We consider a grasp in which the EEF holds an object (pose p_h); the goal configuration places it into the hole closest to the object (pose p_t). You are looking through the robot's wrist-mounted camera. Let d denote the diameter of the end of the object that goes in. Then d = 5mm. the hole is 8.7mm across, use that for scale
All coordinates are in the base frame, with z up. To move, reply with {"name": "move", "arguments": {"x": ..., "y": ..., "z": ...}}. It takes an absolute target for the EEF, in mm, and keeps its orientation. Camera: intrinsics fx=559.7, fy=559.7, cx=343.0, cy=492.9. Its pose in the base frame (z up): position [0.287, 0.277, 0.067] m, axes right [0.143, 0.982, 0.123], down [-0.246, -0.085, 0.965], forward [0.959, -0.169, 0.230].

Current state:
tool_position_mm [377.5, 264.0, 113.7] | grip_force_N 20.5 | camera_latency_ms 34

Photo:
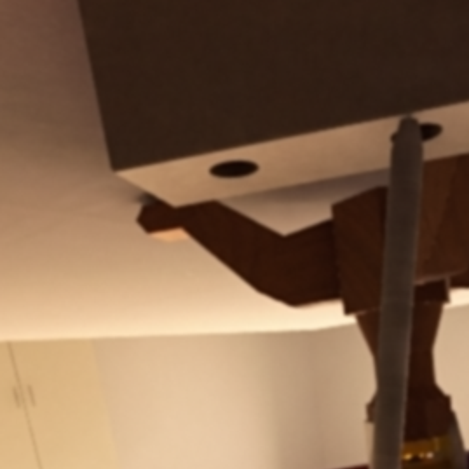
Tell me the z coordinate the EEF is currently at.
113.7 mm
